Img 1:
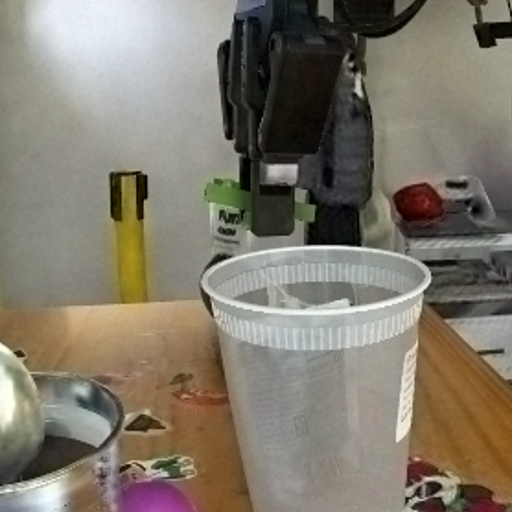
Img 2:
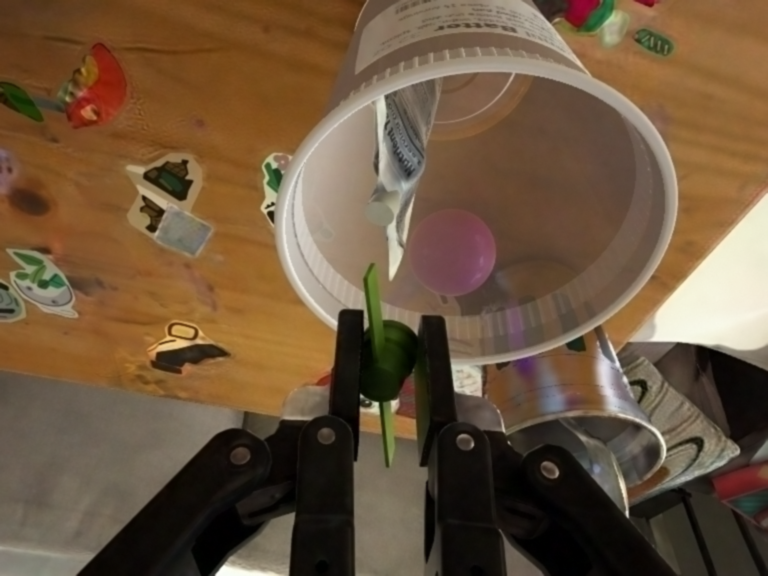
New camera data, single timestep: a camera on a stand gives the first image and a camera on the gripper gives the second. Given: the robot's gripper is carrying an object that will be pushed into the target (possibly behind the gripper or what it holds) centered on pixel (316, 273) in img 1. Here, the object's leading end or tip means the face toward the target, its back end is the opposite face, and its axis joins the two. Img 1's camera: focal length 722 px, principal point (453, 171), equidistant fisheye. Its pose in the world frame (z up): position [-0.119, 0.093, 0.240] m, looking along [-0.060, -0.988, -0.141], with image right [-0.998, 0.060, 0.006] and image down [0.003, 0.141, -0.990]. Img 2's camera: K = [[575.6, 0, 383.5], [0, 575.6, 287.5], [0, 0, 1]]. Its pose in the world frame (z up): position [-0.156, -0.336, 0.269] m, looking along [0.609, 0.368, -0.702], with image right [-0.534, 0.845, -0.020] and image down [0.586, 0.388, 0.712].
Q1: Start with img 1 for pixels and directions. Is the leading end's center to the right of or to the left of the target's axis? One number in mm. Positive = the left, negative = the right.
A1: 28.8

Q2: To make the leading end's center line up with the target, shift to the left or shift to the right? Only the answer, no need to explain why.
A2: right

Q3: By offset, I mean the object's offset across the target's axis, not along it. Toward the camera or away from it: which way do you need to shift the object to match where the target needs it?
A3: Toward

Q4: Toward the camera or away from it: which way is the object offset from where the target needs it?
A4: Away

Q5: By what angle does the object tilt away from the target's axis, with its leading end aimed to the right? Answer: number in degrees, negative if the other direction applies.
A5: -11

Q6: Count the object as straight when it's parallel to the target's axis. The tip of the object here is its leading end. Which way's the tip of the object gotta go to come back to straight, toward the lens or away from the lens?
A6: Away

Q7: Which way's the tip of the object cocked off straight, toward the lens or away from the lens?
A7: Toward

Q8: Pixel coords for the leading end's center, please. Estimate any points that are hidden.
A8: (257, 230)

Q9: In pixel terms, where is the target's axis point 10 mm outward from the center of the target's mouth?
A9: (315, 253)

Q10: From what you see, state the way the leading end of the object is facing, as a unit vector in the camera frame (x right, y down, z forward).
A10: [-0.12, 0.98, -0.16]

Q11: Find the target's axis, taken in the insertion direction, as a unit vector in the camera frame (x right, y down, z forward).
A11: [-0.01, 0.99, 0.14]

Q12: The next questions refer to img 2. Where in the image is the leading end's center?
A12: (390, 344)

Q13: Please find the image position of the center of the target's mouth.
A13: (470, 248)

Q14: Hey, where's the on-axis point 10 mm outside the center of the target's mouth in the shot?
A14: (473, 271)

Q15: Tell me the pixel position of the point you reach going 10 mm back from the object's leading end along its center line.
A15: (384, 363)

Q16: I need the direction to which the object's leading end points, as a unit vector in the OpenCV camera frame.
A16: [0.19, -0.48, 0.85]

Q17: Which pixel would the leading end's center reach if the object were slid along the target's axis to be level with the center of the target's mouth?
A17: (391, 297)

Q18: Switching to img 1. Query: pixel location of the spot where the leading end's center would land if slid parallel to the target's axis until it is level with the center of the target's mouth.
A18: (259, 267)
